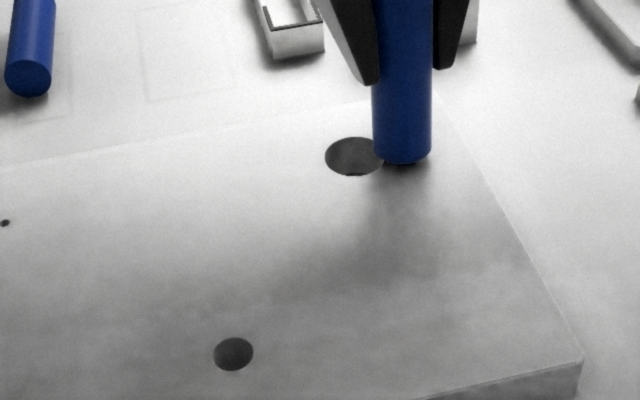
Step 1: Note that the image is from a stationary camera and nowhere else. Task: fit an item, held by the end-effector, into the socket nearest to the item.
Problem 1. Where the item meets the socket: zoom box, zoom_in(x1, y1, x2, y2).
zoom_in(260, 0, 550, 290)
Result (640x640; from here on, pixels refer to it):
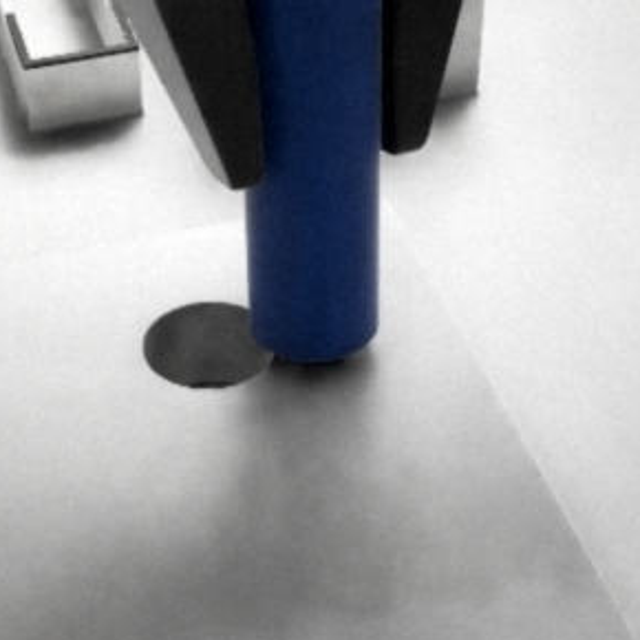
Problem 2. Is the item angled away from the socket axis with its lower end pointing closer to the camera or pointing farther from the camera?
closer
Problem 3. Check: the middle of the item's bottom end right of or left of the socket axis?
right
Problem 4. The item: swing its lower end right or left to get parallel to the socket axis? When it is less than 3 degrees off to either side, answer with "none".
none
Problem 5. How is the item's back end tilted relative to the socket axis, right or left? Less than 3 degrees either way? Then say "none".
none
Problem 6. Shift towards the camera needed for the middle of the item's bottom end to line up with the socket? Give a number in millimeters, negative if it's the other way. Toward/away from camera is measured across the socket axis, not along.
-0.2
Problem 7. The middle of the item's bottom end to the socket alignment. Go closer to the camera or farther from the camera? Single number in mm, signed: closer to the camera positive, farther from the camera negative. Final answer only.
-0.2
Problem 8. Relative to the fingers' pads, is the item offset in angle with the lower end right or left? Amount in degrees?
0 degrees
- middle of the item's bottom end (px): (314, 325)
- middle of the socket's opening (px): (209, 343)
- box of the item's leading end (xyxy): [249, 289, 378, 364]
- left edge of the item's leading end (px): (249, 328)
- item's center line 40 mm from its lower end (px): (308, 35)
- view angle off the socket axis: 50 degrees
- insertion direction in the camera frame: [0.06, 0.73, 0.69]
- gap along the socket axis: 2.9 mm
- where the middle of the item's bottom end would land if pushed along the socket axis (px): (313, 343)
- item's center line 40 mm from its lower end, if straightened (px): (317, 48)
